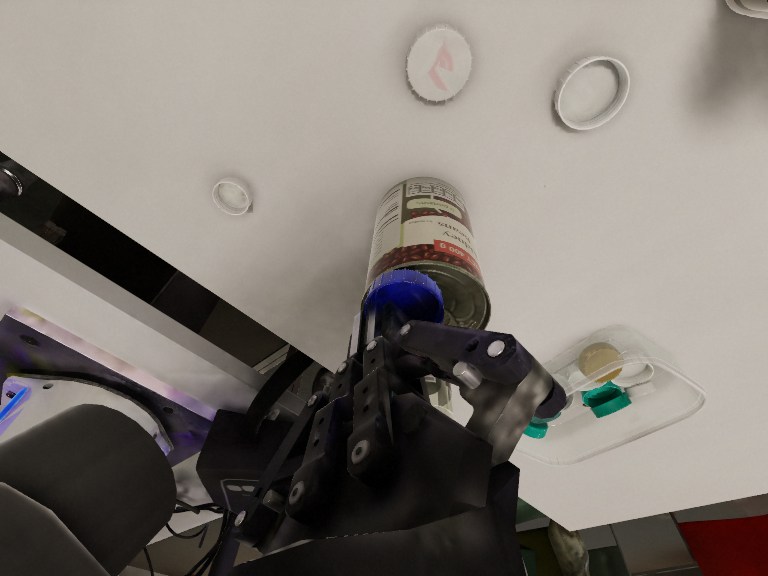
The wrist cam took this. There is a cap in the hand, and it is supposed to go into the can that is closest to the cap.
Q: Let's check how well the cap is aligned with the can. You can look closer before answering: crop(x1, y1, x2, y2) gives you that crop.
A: crop(290, 120, 600, 430)
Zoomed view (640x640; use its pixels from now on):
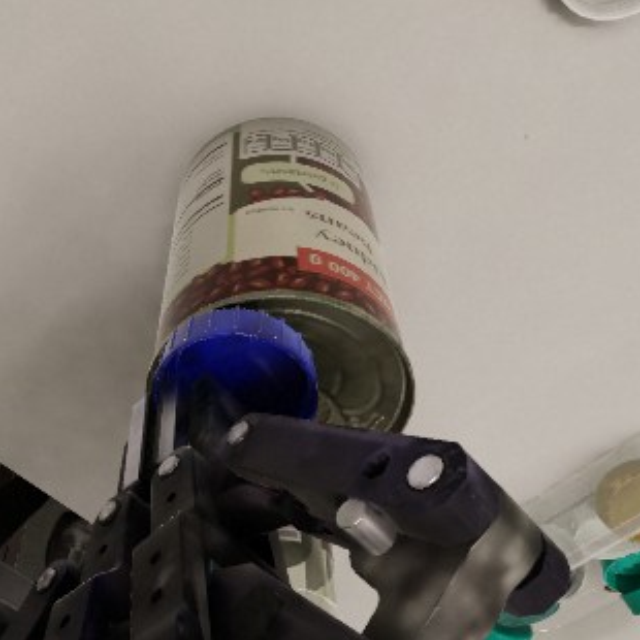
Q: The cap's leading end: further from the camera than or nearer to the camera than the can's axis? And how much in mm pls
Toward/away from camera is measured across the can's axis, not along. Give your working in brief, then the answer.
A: Leading end at (237, 369), can at (278, 403)
Gap along the axis ≈ 11.1 mm
Pushed straight in, it lands at (237, 341)
Its miss has a component of 62.5 px nearer to the camera
Scale that way ≈ 2.75 px/mm
Offset = 62.5 / 2.75 = 22.7 mm
Answer: 22.7 mm nearer
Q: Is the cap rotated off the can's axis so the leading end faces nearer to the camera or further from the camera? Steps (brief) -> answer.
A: If it were straight, the cap would be seen about 42° from end-on
It's seen about 39° from end-on
Its back end leans 42 - 39 = 3° nearer to the camera, so its leading end points further from the camera
Answer: further
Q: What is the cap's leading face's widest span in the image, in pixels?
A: 154
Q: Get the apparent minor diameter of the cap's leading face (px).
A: 120
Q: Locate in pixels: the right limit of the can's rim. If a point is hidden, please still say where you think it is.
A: (411, 404)
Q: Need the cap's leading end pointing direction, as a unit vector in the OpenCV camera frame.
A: [0.10, -0.60, 0.79]
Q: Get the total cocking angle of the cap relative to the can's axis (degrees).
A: 4
